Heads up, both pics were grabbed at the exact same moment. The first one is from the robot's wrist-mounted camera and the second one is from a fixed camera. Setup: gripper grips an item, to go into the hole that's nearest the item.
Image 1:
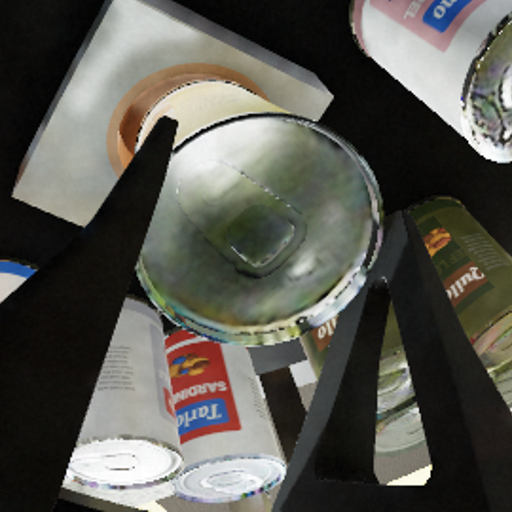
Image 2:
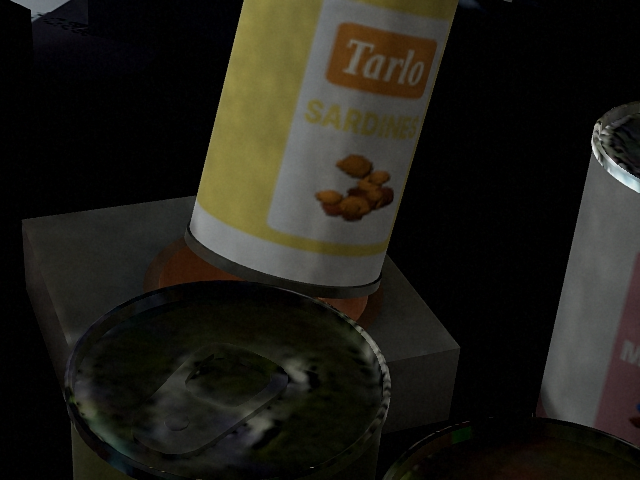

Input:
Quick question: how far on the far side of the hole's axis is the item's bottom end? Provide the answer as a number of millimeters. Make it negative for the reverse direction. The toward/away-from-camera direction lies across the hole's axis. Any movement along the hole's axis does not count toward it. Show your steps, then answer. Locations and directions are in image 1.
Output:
Image 1: leading end at (210, 152), hole at (193, 142)
Image 2: leading end at (282, 258), hole at (264, 285)
Let g be the gap along the axis, d the offset away from image 1's camera, and s the offset to the right in image 1
s ≈ 4.8 mm
In image 1 it looks 4.8 mm out along the axis: 0.51 g + 0.86 d - 0.02 s = 4.8
In image 2 it looks 7.4 mm out along the axis: 0.82 g - 0.51 d - 0.25 s = 7.4
Solving: g = 10.2 mm, d = -0.4 mm
=> -0.4
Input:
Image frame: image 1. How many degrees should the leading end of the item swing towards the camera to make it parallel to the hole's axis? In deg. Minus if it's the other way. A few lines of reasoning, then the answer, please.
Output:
If it were straight, the item would be seen about 32° from end-on
It's seen about 14° from end-on
Its back end leans 32 - 14 = 18° towards the camera, so its leading end points away from the camera
=> 18
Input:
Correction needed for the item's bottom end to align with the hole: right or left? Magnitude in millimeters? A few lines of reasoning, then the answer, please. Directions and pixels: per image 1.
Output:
Leading end at (210, 152), hole at (193, 142)
Gap along the axis ≈ 10.2 mm
Pushed straight in, it lands at (205, 138)
Its miss has a component of 12.9 px right
Scale that way ≈ 2.68 px/mm
Offset = 12.9 / 2.68 = 4.8 mm
=> 4.8 mm left
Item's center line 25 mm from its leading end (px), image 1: (219, 168)
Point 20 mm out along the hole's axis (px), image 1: (201, 171)
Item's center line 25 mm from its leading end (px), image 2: (306, 169)
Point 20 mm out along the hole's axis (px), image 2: (267, 222)
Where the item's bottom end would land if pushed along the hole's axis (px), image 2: (280, 289)
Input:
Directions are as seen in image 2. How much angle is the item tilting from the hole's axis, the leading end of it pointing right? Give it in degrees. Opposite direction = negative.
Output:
-11
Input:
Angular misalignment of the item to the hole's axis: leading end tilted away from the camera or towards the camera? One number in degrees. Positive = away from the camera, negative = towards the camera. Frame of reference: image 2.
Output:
-16
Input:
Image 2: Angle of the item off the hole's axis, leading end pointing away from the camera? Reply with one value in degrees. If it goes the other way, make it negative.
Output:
-16
